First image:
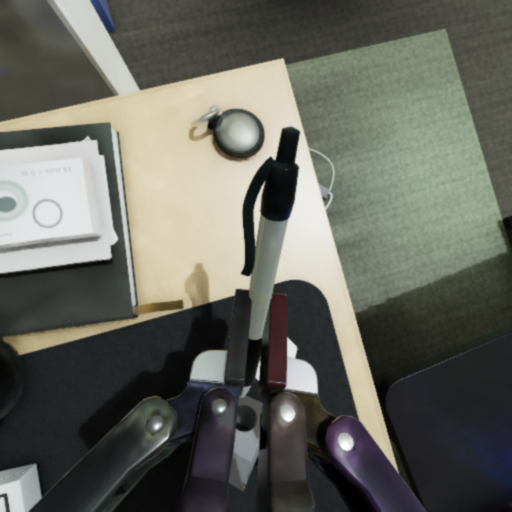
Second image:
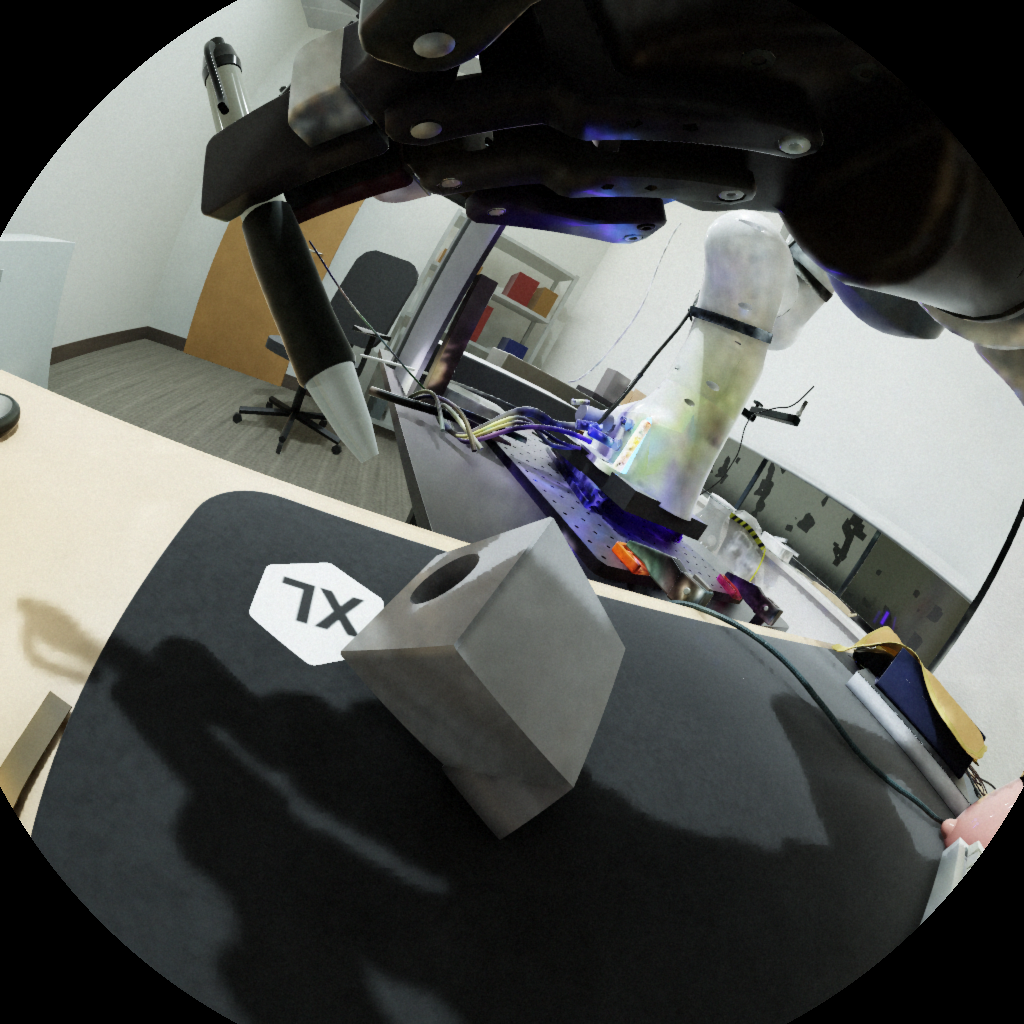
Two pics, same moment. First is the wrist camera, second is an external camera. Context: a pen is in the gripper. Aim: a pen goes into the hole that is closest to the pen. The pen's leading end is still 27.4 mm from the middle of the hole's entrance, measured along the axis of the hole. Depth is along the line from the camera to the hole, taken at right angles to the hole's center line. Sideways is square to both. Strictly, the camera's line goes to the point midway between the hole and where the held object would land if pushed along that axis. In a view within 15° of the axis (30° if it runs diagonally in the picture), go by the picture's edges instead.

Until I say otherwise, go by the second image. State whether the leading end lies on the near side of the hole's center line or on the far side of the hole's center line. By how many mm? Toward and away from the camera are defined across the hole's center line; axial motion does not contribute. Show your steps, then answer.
The second image: leading end at (370, 458), hole at (444, 577)
The first image: leading end at (241, 394), hole at (244, 417)
Let g be the gap along the axis, d the offset away from the second image's camera, and s the offset to the right in the second image
s ≈ 0.5 mm
In the second image it looks 24.9 mm out along the axis: 0.96 g + 0.28 d = 24.9
In the first image it looks -4.0 mm across the axis (right is positive): 0.81 d + 0.59 s = -4.0
Solving: g = 27.5 mm, d = -5.3 mm
Answer: Near side, 5.3 mm
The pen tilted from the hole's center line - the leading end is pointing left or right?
Left
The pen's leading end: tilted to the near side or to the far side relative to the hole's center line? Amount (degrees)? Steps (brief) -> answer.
If it were straight, the pen would be seen about 94° from end-on
It's seen about 91° from end-on
Its tail end leans 94 - 91 = 3° to the near side, so its leading end points to the far side
Answer: Far side, 3°
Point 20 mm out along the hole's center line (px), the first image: (248, 398)
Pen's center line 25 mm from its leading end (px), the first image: (246, 369)
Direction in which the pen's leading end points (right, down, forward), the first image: [-0.13, 0.81, 0.57]
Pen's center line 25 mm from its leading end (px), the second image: (313, 337)
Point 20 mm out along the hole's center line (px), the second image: (389, 493)
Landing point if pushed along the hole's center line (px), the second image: (450, 583)
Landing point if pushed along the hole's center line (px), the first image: (236, 421)
